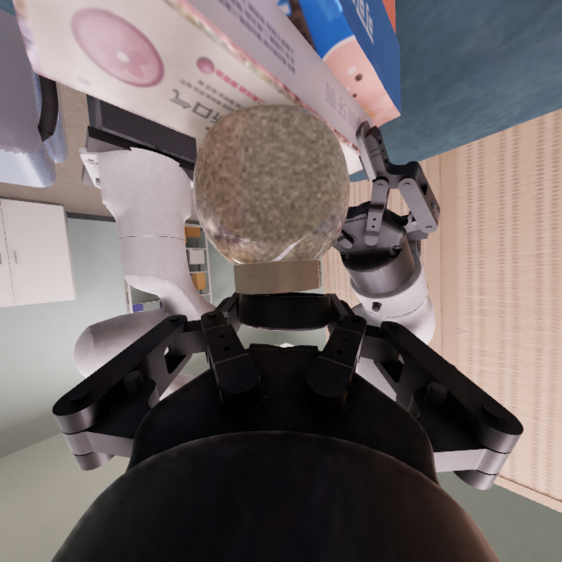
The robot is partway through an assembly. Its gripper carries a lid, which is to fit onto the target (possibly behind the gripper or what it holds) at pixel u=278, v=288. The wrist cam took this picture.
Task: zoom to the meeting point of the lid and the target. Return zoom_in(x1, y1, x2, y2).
zoom_in(190, 230, 350, 390)
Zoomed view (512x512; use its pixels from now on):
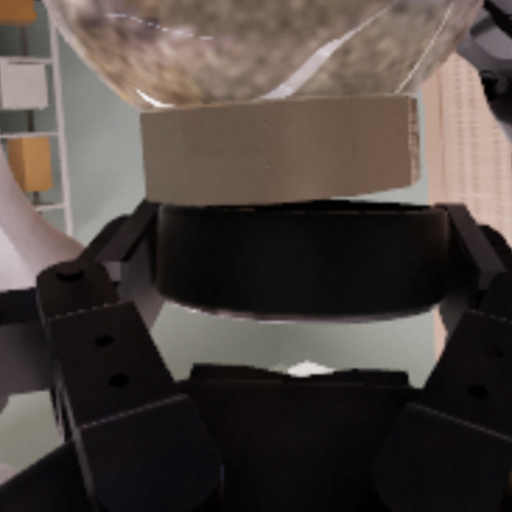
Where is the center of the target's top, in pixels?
[283, 186]
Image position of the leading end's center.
[303, 203]
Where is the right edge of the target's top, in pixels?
[419, 177]
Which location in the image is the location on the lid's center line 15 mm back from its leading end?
[301, 268]
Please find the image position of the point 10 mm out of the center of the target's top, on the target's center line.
[285, 232]
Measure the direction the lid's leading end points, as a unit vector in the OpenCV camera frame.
[0.02, -1.00, 0.02]
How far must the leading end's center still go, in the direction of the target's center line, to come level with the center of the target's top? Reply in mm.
5.3 mm
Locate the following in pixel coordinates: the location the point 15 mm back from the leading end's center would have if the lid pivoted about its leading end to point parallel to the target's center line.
[306, 267]
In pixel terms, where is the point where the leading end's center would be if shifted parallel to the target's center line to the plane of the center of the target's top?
[301, 180]
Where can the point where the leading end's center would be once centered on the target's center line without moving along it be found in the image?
[284, 210]
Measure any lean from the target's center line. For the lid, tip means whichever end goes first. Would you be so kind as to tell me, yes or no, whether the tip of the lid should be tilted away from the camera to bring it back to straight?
No
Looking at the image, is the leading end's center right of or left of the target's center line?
Right
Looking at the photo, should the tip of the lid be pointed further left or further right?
It should be pointed further left.
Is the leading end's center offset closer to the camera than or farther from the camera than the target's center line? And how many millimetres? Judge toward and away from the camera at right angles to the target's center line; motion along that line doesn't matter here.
Unclear from this view: somewhere between 9.0 mm closer and 16.0 mm farther. A closer look or another angle would help.
